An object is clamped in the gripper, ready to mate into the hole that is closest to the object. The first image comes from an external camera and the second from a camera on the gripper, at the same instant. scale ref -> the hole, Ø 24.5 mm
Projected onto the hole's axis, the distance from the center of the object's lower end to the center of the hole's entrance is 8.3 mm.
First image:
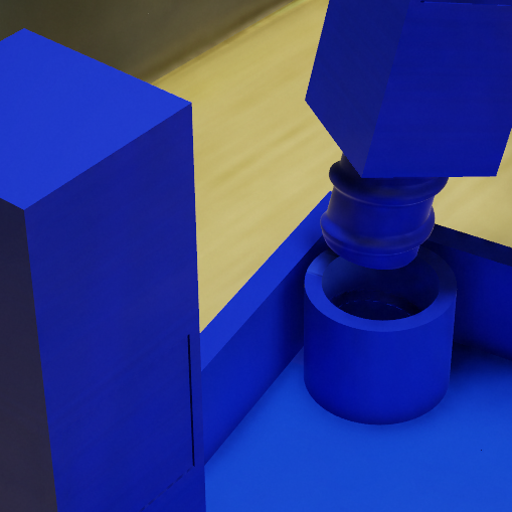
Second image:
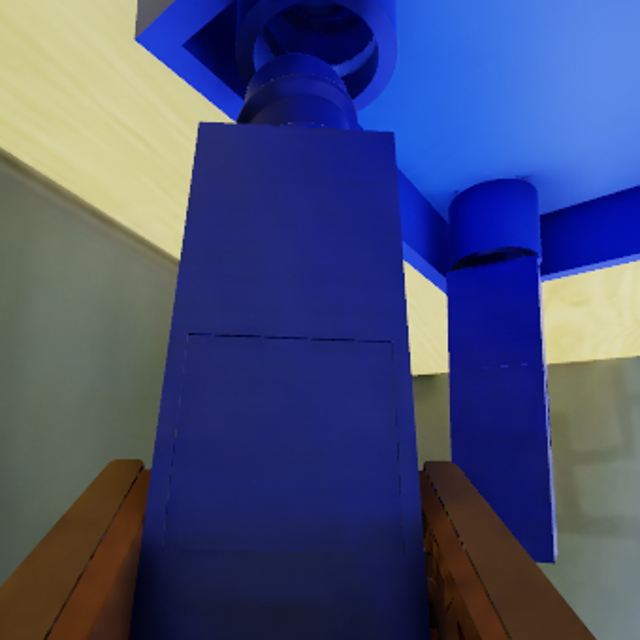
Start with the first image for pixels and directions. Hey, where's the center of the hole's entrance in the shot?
(380, 282)
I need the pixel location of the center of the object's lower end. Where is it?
(368, 242)
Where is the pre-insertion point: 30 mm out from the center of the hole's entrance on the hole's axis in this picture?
(386, 162)
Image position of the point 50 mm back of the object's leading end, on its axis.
(430, 23)
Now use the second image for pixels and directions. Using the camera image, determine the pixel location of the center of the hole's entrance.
(315, 62)
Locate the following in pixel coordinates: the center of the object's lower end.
(296, 105)
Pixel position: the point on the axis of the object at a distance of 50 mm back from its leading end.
(289, 323)
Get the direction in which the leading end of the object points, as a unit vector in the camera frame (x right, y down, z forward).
[0.02, -0.93, 0.37]
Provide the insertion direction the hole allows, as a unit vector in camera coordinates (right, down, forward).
[0.02, -0.99, 0.15]
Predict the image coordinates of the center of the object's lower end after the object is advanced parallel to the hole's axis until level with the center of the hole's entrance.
(297, 68)
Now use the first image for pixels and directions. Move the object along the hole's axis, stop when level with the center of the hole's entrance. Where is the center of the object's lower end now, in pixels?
(367, 274)
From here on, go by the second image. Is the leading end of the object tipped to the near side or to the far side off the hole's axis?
far side
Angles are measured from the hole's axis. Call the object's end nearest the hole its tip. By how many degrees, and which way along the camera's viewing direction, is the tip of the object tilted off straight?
13.0° away from the camera
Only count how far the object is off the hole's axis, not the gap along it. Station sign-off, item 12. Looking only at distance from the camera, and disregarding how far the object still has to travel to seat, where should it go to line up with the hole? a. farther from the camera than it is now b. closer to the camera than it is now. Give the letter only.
b
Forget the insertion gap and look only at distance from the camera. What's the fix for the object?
Move it toward the camera.
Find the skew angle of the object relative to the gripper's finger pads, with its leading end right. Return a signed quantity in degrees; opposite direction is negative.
+1.1
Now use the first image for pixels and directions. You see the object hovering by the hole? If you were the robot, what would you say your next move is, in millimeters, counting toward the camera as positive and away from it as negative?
+3 mm
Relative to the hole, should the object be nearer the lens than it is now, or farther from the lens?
Nearer
